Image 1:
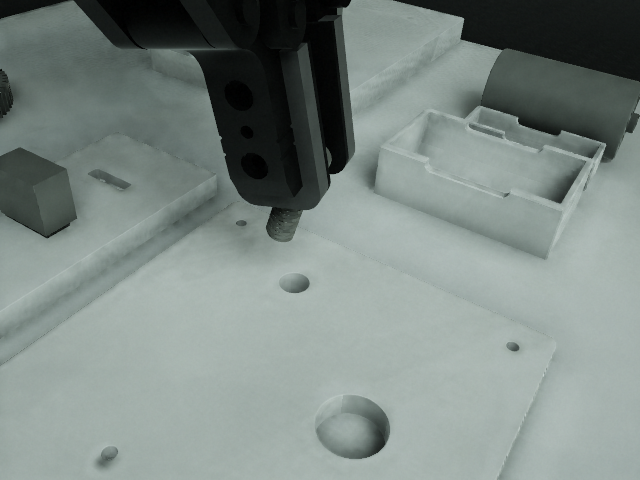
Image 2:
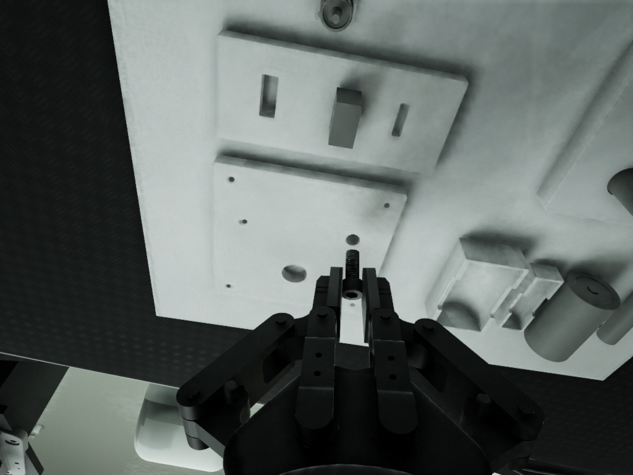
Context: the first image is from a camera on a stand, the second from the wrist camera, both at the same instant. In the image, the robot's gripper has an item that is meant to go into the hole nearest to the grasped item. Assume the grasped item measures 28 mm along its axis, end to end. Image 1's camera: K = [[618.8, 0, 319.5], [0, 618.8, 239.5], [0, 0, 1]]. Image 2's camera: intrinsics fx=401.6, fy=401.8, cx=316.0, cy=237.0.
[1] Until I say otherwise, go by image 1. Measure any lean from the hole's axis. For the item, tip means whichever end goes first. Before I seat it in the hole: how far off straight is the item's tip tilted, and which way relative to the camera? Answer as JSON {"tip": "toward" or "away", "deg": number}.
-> {"tip": "away", "deg": 6}

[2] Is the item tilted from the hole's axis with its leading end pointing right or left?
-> left

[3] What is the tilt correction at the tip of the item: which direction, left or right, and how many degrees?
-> Right, 13°

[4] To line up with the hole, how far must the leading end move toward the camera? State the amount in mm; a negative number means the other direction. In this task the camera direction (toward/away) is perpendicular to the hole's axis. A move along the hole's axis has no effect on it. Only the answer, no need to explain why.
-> 1.4
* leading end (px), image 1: (279, 231)
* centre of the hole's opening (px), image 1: (294, 282)
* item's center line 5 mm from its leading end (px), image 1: (284, 218)
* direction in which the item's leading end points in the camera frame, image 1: [-0.29, 0.69, 0.66]
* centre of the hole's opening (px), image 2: (352, 240)
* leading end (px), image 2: (352, 252)
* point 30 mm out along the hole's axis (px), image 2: (353, 274)
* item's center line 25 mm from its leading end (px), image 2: (352, 290)
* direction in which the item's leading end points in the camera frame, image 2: [0.06, -0.82, 0.57]
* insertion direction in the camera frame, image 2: [0.06, -0.65, 0.76]
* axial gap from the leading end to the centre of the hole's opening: 16.7 mm
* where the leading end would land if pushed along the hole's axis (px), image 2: (352, 234)
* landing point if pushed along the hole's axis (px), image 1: (278, 278)
